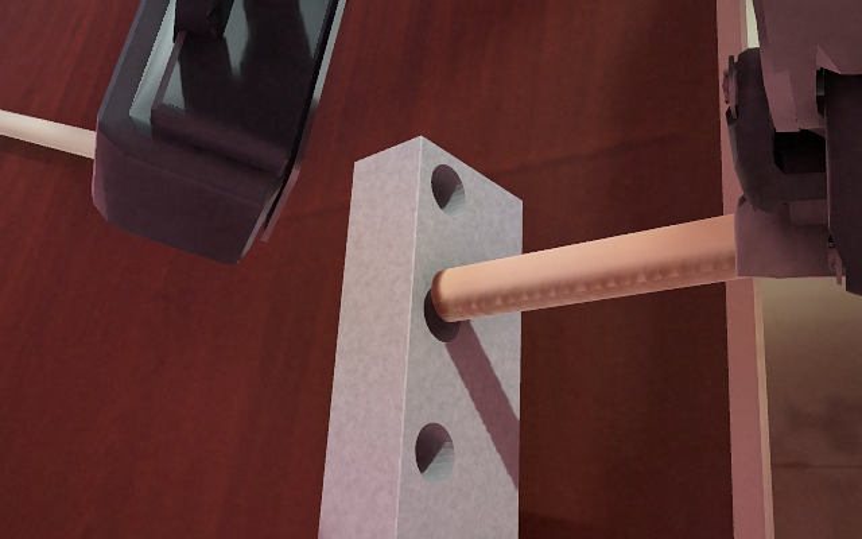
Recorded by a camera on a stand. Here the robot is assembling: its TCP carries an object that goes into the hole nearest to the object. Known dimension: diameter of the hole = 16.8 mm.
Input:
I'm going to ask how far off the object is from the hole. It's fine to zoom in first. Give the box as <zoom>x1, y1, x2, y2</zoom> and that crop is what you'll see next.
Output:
<zoom>330, 170, 600, 440</zoom>
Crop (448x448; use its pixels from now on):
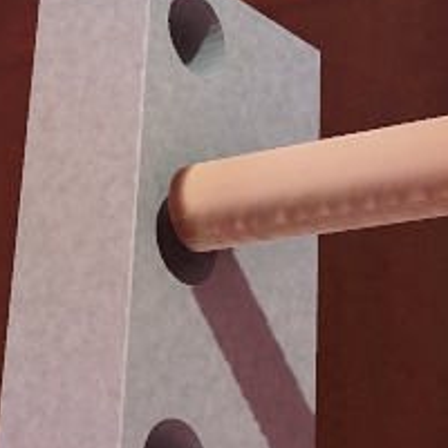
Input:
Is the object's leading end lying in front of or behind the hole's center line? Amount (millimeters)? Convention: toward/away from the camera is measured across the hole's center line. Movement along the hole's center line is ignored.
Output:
Behind, 0.7 mm
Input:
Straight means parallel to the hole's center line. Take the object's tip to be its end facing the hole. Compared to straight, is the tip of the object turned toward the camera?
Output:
Yes
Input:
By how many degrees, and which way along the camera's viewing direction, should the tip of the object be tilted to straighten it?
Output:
3° away from the camera
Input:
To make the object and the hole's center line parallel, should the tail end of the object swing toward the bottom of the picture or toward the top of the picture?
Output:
Up
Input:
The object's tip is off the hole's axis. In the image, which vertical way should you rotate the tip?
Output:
Down
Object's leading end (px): (194, 208)
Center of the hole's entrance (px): (187, 238)
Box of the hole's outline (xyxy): [155, 191, 216, 285]
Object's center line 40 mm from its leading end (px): (397, 174)
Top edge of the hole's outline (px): (176, 191)
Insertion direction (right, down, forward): [-0.76, 0.21, 0.62]
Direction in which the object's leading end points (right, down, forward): [-0.80, 0.16, 0.58]
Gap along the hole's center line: 2.6 mm
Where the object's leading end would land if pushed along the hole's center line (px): (183, 211)
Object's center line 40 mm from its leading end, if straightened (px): (389, 161)
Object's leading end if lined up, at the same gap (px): (198, 235)
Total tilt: 4°
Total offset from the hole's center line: 4.9 mm
